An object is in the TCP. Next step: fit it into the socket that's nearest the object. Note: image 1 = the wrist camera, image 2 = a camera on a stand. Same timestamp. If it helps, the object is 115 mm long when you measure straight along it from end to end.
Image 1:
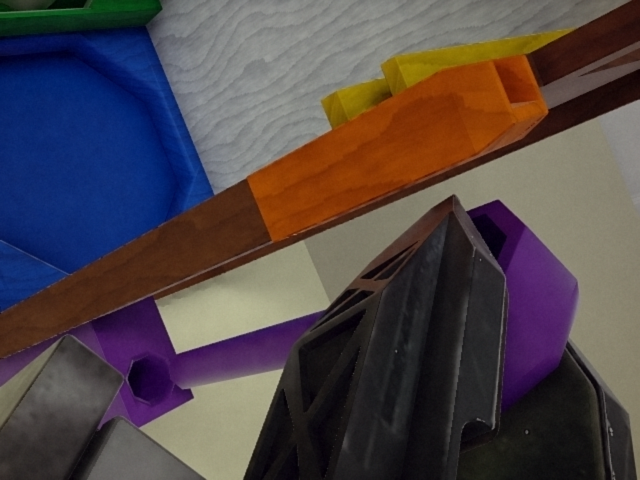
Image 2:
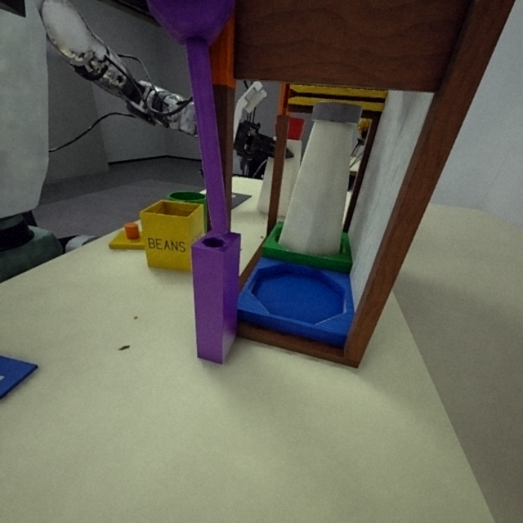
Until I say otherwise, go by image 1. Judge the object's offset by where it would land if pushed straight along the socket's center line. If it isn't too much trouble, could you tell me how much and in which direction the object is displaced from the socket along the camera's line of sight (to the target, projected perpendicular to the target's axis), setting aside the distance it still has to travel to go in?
4.6 mm away from the camera
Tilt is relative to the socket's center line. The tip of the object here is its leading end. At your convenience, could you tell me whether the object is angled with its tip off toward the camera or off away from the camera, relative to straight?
Away
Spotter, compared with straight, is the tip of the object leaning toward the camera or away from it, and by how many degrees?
Away from the camera, 8°
